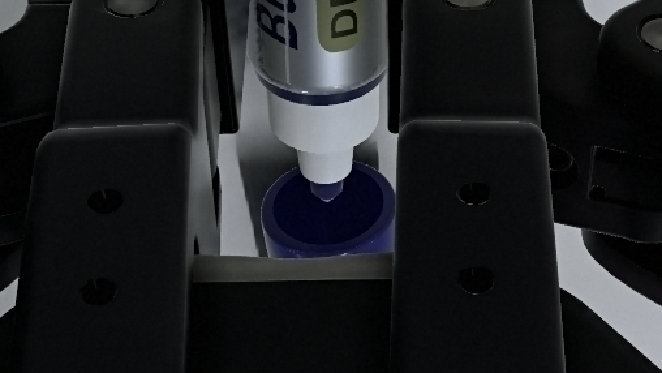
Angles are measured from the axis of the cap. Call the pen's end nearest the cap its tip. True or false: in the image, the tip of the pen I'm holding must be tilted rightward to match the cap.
True

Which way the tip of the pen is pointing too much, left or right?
It points too much to the left.

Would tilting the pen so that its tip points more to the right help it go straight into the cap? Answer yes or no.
yes
